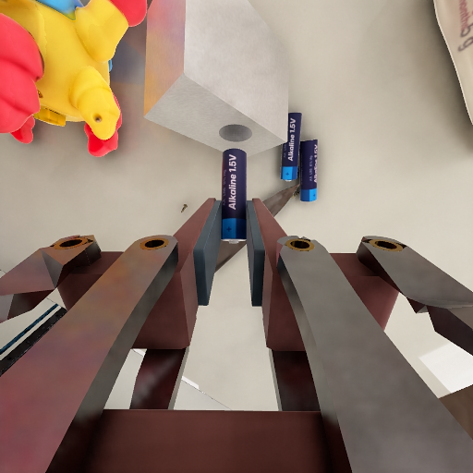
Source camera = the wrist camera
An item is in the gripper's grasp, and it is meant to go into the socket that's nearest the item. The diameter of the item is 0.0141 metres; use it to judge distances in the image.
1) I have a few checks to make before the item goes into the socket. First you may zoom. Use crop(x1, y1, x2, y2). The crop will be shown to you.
crop(130, 60, 310, 240)
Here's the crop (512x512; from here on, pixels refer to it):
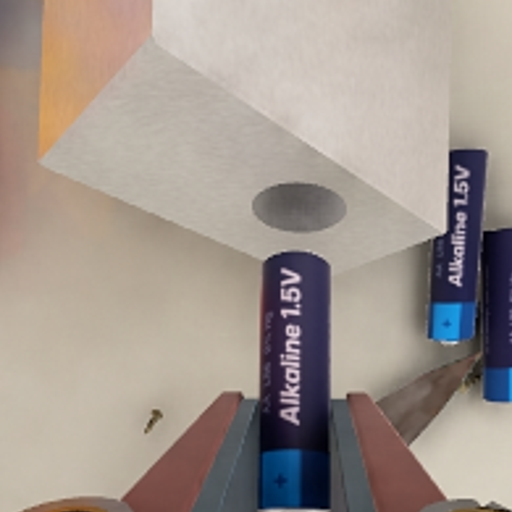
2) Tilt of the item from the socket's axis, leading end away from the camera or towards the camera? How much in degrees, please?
away, 6 degrees
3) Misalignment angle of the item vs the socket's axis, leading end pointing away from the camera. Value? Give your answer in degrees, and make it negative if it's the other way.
+6
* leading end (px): (295,268)
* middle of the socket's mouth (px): (299,209)
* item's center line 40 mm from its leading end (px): (294,466)
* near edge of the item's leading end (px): (296,248)
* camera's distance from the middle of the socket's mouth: 12.7 cm
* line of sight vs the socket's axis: 62 degrees
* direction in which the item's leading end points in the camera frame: [0.01, -0.99, 0.12]
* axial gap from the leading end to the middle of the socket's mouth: 11 mm
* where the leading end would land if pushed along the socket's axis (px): (297,213)
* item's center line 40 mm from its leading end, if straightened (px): (290,468)
